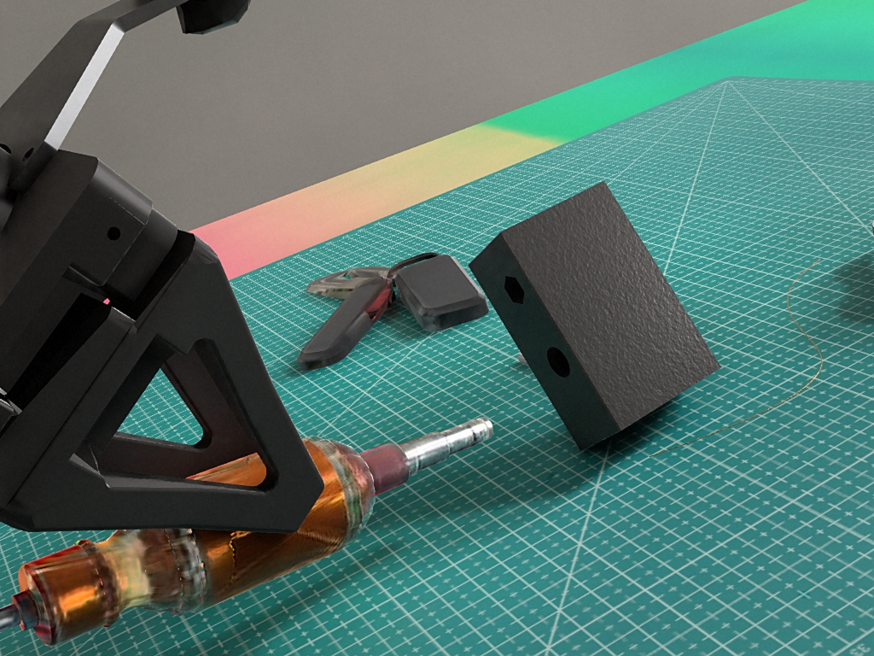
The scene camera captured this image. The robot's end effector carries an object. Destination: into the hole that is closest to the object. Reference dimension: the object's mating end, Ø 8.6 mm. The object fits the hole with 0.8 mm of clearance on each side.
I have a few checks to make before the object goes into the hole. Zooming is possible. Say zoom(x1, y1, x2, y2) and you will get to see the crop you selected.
zoom(410, 290, 690, 570)
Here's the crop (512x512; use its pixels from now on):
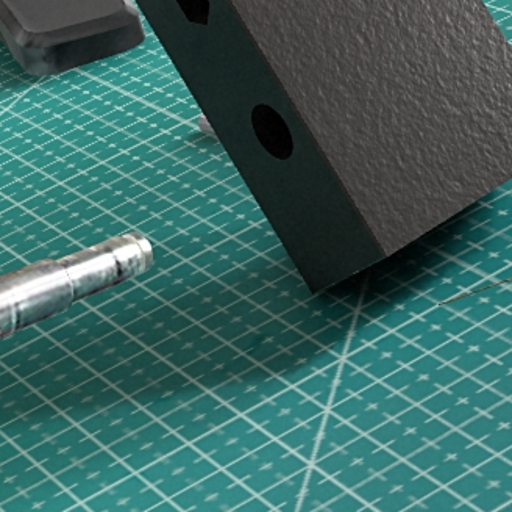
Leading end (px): [142, 250]
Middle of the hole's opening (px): [272, 131]
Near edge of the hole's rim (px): [285, 123]
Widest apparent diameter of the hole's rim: 62 px
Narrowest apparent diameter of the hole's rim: 32 px
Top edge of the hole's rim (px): [256, 105]
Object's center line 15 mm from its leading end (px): [68, 279]
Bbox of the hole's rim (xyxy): [251, 103, 292, 159]
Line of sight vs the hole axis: 59°
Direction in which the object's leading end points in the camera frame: [0.79, -0.26, 0.56]
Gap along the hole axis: 30.8 mm
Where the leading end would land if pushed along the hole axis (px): [286, 165]
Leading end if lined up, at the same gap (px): [126, 215]
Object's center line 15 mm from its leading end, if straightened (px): [67, 294]
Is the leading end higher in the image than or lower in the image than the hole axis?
Lower
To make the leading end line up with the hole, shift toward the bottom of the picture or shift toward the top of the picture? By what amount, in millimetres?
Up, 6.0 mm
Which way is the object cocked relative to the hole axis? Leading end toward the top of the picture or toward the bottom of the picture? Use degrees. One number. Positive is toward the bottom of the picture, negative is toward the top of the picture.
7
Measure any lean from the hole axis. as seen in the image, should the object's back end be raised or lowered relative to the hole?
it should be lowered.
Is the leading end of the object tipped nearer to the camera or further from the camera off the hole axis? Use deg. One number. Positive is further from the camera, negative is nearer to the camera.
9
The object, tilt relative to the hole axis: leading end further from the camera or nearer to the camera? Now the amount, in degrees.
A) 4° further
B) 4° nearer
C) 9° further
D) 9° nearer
C
